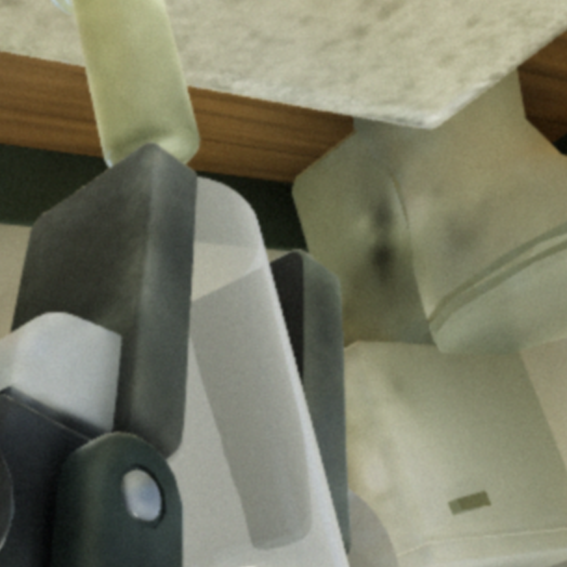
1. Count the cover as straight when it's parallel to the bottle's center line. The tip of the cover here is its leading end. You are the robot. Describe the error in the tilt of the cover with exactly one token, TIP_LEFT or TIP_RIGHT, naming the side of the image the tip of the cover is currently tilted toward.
TIP_RIGHT
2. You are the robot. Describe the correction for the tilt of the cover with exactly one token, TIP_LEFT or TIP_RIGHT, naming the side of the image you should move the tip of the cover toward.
TIP_LEFT
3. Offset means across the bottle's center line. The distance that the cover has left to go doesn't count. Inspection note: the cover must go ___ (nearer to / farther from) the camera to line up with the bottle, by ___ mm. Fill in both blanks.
Nearer to, 6.4 mm
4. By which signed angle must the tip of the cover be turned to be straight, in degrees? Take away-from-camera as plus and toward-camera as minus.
-26°
